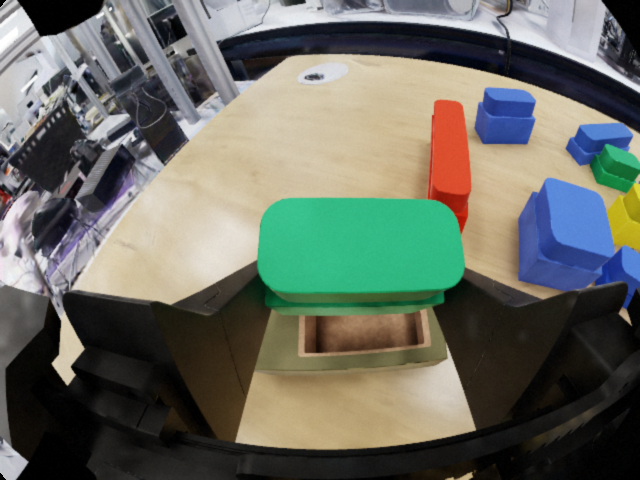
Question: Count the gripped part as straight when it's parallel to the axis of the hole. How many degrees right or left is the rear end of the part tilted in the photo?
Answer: 8° right.
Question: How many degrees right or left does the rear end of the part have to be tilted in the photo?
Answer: 8° left.
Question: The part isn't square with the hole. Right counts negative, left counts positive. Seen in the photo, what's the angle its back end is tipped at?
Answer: -8°
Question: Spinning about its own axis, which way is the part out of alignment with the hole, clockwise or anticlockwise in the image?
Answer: It's out clockwise.
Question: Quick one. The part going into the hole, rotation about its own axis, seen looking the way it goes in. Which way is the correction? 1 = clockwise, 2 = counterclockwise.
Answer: 2
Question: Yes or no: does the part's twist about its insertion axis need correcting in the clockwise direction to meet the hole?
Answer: No
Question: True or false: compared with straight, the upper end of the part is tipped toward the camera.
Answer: True
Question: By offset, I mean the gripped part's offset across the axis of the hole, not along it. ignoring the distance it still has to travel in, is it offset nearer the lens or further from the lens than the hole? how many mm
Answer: further from the lens, 10.3 mm
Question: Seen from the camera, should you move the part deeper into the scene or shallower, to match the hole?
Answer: Shallower
